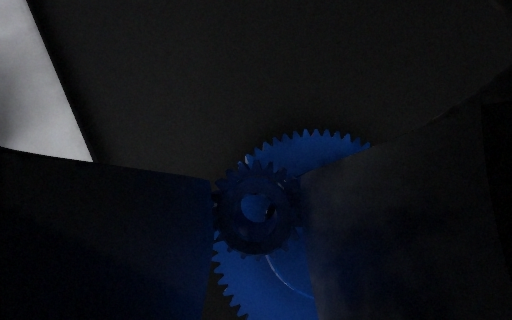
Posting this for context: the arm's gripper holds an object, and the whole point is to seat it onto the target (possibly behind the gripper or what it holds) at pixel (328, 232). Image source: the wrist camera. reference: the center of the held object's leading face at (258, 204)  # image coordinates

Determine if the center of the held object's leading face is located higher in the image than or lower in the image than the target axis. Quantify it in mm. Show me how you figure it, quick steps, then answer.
Leading end at (258, 204), target at (328, 232)
Gap along the axis ≈ 4.4 mm
Pushed straight on, it lands at (257, 207)
Its miss has a component of 25.1 px up in the image
Scale that way ≈ 3.92 px/mm
Offset = 25.1 / 3.92 = 6.4 mm
Final answer: 6.4 mm higher
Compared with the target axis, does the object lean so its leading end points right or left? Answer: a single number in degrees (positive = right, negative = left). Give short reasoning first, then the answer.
Leading end at (258, 204)
20 mm back along its center line: (255, 217)
If it were straight, that would be at (262, 191)
The difference has a component of 6.9 px left
At about 5.08 px/mm, that's 6.9 / 5.08 = 1.4 mm
Its rear end leans asin(1.4 / 20) = 4° that way, so its leading end points right
Final answer: 4
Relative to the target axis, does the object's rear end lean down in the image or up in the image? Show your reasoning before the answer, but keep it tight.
Leading end at (258, 204)
20 mm back along its center line: (255, 217)
If it were straight, that would be at (262, 191)
The difference has a component of 25.5 px down in the image
At about 5.07 px/mm, that's 25.5 / 5.07 = 5.0 mm
Its rear end leans asin(5.0 / 20) = 14° that way, so its leading end points up in the image
Final answer: down
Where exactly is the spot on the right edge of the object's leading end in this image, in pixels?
(303, 205)
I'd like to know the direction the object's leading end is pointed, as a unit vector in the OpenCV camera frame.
[0.04, 0.00, 1.00]
